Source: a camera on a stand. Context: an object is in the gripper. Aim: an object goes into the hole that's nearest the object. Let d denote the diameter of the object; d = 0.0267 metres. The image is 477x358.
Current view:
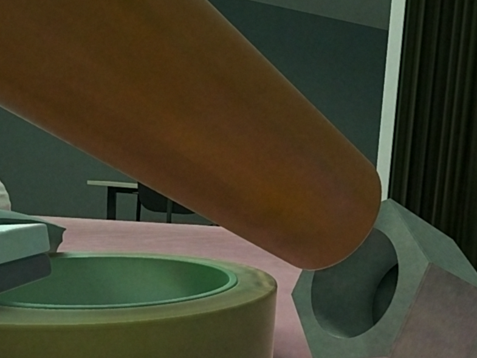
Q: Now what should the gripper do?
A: Swing the object's tail end 6° toward the bottom of the picture and 3° further from the camera, pivoting on its leading end. Move the object 11.6 mm toward the bottom of the picture and 2.1 mm further from the camera. Then slide it straight in.
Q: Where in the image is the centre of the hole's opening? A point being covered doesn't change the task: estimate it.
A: [351, 280]
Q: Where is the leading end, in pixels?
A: [331, 213]
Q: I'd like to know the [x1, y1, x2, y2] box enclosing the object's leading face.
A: [284, 159, 385, 272]
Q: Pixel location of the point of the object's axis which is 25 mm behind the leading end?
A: [241, 146]
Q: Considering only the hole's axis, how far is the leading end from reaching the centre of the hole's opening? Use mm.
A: 16.0 mm
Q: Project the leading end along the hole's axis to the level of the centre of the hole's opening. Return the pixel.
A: [377, 238]
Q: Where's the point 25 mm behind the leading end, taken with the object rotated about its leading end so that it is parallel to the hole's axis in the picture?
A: [230, 159]
